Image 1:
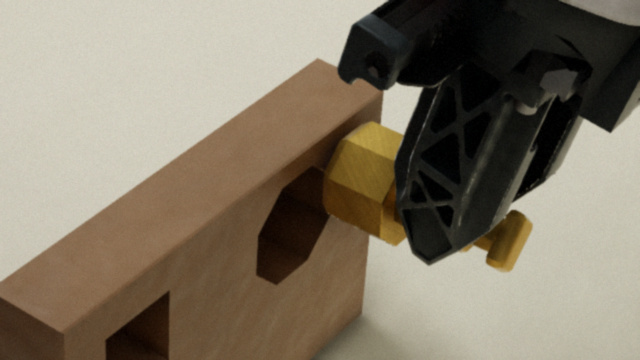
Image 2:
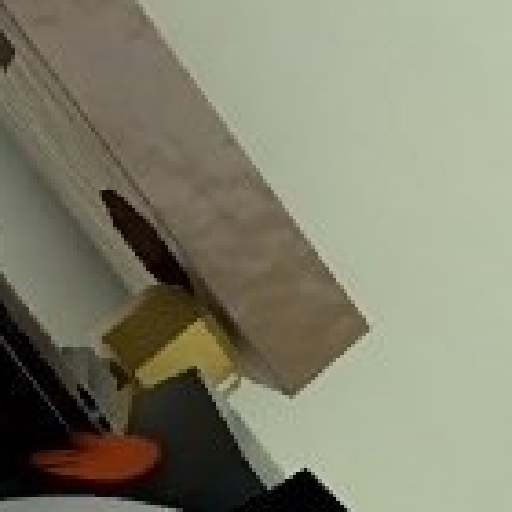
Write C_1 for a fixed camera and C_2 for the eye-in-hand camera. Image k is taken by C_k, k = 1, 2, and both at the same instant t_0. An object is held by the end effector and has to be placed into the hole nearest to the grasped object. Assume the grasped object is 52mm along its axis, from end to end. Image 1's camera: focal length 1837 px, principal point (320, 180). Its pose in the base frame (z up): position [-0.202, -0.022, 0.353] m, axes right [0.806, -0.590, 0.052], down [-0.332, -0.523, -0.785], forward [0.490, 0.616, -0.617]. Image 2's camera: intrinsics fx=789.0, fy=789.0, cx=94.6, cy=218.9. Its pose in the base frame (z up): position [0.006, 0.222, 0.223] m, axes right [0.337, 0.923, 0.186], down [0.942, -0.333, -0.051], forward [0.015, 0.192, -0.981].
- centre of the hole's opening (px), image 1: (295, 225)
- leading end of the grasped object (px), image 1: (347, 167)
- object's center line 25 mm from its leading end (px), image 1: (428, 204)
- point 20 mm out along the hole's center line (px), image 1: (359, 258)
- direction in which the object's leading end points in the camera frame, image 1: [-0.80, -0.38, 0.46]
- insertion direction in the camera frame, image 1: [-0.80, -0.40, 0.44]
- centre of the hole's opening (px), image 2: (147, 248)
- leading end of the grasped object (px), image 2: (203, 326)
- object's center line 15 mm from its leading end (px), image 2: (149, 371)
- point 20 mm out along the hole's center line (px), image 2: (76, 304)
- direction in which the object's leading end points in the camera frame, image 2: [0.78, -0.60, 0.21]
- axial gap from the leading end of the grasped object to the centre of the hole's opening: 2.2 mm
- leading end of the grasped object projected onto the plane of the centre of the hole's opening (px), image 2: (211, 319)
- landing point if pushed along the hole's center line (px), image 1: (340, 164)
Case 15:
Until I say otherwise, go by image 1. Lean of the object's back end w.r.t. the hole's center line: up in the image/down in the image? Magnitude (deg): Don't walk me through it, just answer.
1.2 degrees up
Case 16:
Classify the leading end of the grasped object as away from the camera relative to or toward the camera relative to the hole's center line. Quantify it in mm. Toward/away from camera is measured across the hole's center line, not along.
7.9 mm away
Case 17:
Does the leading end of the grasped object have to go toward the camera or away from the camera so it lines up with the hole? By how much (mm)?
7.9 mm toward
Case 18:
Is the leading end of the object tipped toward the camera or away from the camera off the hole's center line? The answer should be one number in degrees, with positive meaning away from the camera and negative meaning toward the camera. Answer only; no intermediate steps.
1.3
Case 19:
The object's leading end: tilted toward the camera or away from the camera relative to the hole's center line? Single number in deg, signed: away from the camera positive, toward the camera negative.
1.3
